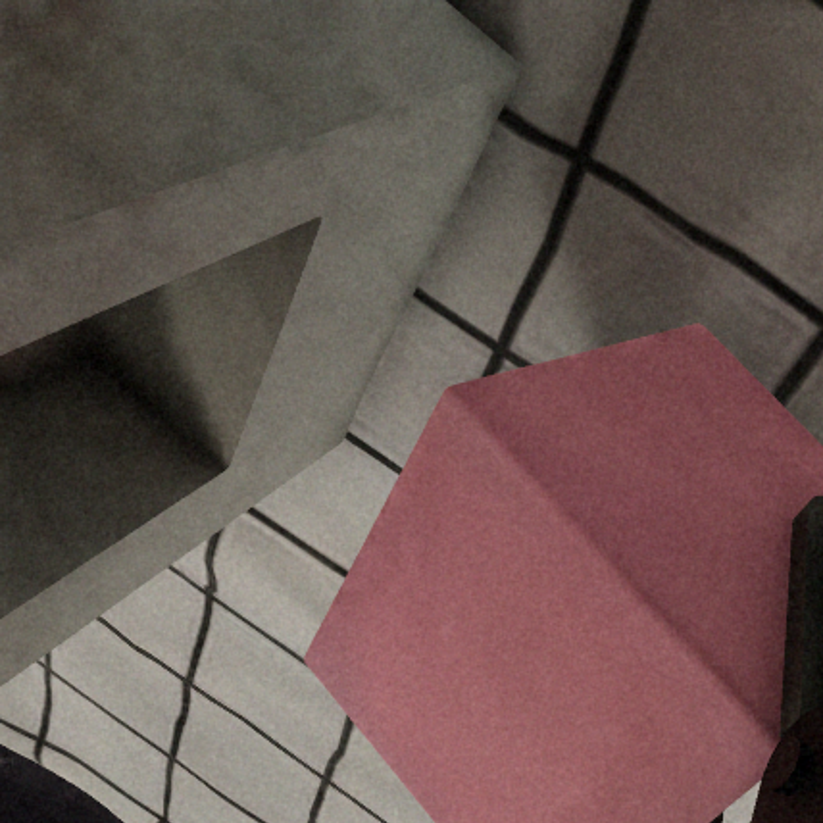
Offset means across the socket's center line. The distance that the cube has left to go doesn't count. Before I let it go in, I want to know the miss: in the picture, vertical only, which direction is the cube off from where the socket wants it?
Up
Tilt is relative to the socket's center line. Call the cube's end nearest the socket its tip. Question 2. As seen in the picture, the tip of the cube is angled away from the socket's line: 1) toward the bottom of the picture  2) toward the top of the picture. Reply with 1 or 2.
2
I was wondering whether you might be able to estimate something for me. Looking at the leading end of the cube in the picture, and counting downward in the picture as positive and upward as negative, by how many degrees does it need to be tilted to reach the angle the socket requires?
+10°
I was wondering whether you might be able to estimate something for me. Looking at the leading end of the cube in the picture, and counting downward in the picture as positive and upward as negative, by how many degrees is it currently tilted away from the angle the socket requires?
-10°
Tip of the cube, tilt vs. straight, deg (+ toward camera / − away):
-12°
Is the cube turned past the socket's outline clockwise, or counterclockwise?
clockwise
